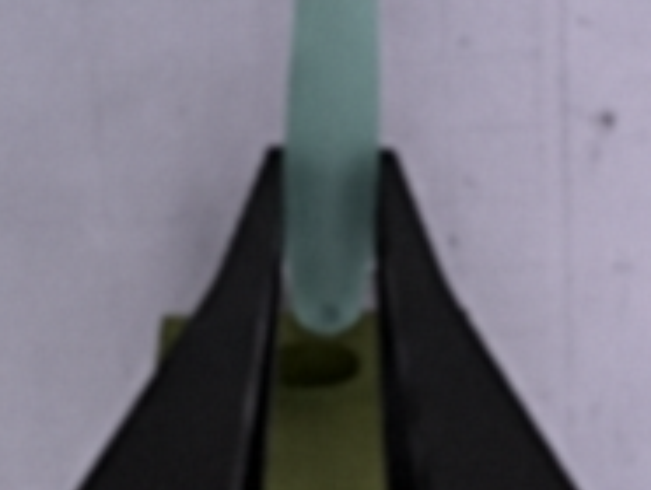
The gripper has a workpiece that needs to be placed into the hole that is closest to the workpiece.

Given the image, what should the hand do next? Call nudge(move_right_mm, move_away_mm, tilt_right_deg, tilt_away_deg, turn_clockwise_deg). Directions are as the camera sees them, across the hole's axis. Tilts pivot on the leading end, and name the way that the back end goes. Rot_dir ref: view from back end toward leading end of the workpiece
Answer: nudge(-3.3, -4.5, 0, 1, 0)

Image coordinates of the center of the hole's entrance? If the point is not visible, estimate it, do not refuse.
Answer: (310, 364)

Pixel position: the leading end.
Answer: (326, 328)

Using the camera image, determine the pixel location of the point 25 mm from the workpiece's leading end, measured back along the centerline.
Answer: (329, 252)

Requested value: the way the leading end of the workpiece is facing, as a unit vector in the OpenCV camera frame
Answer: [-0.01, 0.79, 0.61]

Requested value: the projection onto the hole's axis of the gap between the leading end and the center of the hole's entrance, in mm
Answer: 7

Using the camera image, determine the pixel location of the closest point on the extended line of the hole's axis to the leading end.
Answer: (311, 345)

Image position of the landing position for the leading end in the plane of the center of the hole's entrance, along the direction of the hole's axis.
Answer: (326, 347)
